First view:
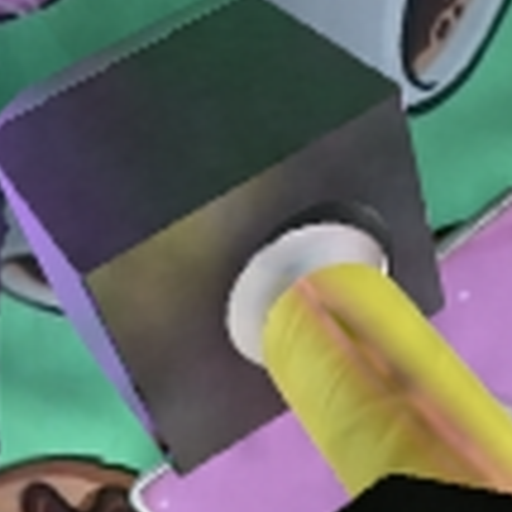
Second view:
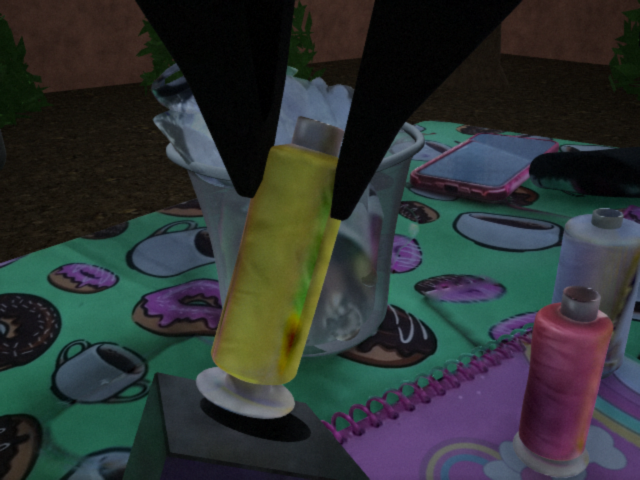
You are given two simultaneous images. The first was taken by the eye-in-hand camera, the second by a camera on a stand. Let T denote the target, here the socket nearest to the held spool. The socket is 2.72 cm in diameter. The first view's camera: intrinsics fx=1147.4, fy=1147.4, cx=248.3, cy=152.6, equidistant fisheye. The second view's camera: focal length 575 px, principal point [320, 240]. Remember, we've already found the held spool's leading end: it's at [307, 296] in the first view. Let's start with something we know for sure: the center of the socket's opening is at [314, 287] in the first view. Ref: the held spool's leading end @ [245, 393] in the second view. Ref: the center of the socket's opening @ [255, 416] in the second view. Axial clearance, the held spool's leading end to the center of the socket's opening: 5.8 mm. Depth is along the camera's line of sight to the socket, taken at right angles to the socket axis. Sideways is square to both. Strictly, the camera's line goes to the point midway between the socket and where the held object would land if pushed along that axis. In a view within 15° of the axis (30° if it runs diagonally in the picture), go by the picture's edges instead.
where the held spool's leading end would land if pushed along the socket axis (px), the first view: [284, 274]
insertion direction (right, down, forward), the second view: [-0.29, 0.96, -0.02]

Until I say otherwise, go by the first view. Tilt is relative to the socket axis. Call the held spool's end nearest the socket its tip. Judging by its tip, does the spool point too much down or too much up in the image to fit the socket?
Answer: up

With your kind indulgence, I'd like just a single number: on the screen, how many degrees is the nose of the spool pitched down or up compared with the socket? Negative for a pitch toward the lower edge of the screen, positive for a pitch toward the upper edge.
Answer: +6°
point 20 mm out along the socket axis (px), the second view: [280, 335]
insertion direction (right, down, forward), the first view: [-0.49, -0.43, 0.76]
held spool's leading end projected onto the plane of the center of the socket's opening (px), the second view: [237, 418]
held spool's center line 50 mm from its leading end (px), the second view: [305, 182]

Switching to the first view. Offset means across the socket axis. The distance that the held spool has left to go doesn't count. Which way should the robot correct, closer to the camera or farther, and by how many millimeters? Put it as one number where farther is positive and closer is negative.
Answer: +6.1 mm

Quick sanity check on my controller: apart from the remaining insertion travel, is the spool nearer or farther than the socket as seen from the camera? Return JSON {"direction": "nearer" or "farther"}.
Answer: {"direction": "nearer"}
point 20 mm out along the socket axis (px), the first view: [398, 367]

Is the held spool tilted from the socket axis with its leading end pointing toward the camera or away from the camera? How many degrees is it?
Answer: away, 6°

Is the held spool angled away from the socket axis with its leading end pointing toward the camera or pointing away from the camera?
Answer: away
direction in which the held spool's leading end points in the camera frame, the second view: [-0.28, 0.95, 0.13]
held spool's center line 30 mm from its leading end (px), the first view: [414, 438]
